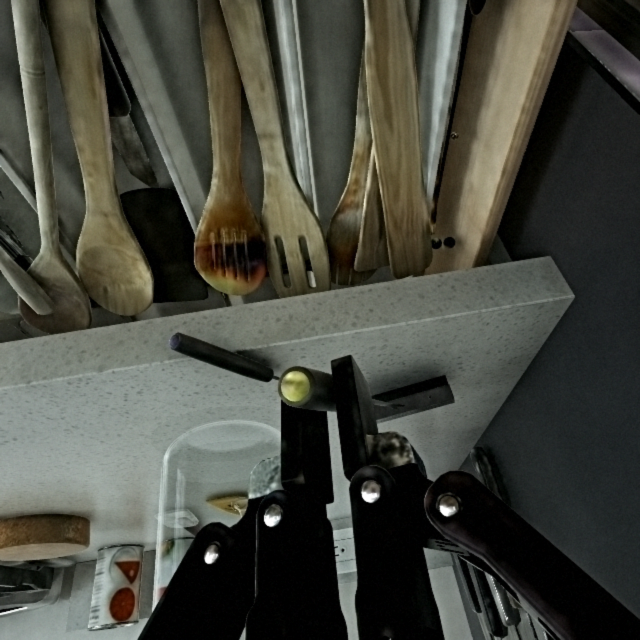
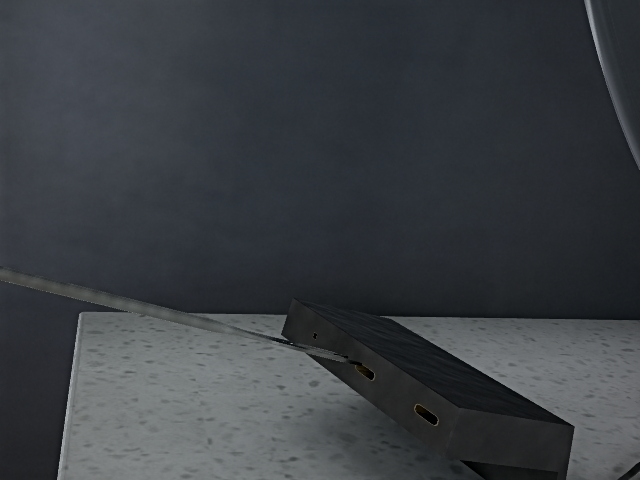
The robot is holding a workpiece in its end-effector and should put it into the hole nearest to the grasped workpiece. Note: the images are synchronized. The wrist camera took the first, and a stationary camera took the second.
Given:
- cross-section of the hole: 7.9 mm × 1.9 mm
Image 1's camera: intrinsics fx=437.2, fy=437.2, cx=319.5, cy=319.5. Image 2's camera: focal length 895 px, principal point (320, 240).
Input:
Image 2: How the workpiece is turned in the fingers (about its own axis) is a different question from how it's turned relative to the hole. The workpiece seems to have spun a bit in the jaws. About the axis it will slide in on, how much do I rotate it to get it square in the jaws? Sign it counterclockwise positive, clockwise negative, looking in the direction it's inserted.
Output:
-6.3°
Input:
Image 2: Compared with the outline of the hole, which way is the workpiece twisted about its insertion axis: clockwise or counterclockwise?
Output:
It's twisted counterclockwise.
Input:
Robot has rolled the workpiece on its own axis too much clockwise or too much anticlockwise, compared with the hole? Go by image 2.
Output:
anticlockwise
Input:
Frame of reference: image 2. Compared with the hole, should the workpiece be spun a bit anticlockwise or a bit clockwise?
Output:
clockwise
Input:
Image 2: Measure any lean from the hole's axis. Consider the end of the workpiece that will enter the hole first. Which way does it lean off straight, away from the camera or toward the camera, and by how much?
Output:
Away from the camera, 1.7°
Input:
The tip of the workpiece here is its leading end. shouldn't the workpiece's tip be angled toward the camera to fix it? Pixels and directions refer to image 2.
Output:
yes
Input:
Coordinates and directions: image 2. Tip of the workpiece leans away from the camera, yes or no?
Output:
Yes
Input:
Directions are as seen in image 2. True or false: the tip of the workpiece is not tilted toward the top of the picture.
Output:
True
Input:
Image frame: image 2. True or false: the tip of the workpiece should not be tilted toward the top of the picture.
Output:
False
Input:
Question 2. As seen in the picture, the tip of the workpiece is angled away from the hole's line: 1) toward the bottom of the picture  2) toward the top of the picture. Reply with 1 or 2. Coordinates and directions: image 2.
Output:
1
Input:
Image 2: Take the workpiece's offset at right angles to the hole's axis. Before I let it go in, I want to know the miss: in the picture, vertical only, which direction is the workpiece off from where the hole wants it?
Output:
Up
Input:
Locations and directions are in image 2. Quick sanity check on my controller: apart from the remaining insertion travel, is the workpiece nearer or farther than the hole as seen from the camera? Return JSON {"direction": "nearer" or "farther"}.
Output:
{"direction": "farther"}
